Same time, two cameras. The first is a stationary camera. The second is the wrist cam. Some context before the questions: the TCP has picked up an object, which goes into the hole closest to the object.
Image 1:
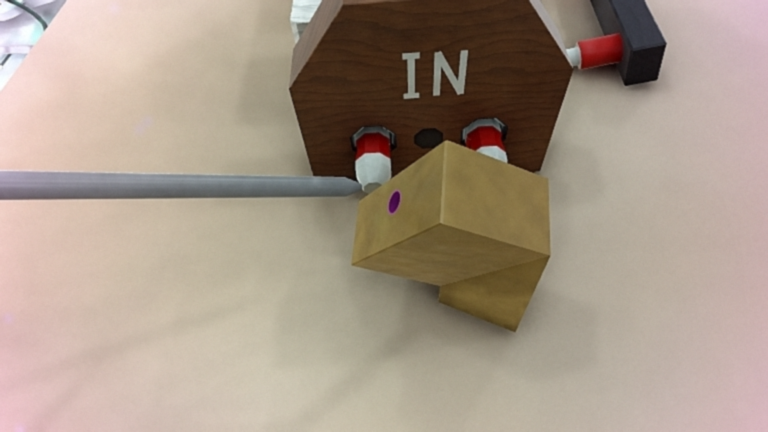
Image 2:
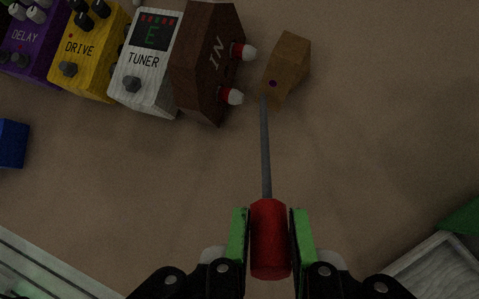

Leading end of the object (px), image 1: (360, 187)
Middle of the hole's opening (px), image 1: (394, 202)
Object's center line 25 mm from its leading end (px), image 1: (285, 186)
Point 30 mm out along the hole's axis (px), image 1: (299, 173)
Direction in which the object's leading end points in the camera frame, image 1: [0.81, -0.03, 0.59]
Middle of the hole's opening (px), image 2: (272, 83)
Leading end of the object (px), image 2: (262, 93)
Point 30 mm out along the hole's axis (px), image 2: (261, 106)
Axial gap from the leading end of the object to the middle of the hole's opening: 8.9 mm
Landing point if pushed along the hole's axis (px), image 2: (265, 86)
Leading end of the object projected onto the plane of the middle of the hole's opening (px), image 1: (386, 195)
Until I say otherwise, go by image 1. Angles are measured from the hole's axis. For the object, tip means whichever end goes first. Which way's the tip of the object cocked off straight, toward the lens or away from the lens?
Away
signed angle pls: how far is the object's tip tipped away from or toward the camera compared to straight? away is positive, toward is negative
+14°
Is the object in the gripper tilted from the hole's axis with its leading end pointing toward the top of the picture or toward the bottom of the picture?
Up
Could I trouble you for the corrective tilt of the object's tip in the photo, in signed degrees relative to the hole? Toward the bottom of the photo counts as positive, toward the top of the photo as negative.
+14°
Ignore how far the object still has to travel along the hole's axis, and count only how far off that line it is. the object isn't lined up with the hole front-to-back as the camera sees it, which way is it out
back, away from the camera
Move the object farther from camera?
No
